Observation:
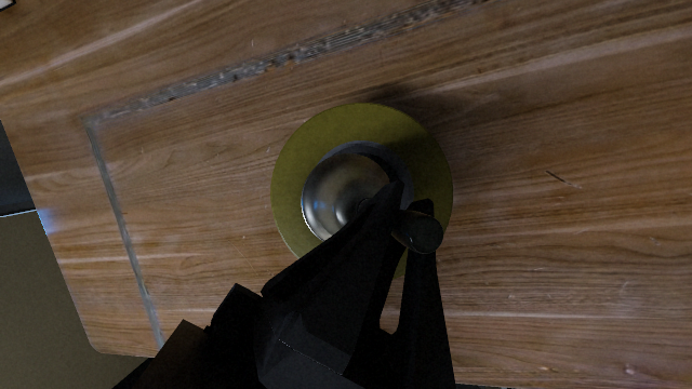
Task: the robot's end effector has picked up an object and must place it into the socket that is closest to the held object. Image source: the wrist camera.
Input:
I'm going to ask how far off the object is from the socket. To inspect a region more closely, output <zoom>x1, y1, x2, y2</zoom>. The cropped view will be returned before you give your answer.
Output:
<zoom>220, 40, 500, 320</zoom>
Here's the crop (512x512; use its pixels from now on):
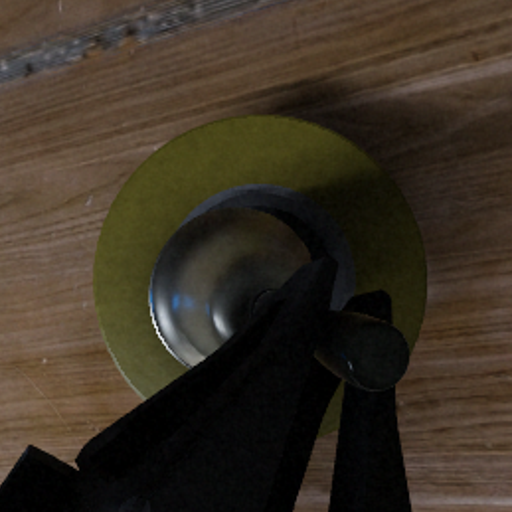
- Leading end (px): (236, 294)
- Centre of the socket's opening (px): (258, 278)
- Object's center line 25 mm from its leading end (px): (249, 300)
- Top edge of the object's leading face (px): (238, 207)
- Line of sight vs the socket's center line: 3°
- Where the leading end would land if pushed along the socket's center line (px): (236, 294)
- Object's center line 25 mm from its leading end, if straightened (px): (235, 293)
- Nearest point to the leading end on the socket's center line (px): (259, 277)
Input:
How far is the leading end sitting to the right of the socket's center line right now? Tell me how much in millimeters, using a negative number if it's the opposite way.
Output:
-10.4
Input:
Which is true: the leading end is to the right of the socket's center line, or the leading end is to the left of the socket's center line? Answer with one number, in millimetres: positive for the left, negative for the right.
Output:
10.4
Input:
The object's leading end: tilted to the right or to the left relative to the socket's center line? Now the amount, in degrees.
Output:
13° left
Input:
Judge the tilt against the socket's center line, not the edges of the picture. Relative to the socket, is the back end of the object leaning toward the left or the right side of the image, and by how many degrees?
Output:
Toward the right side, 13 degrees
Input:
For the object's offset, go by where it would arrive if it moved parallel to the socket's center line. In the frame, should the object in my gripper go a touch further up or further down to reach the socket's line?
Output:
up
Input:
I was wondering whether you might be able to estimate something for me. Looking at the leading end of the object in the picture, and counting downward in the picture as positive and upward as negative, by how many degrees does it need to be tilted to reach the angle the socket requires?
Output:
+6°
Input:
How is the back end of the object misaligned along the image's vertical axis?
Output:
Tilted down
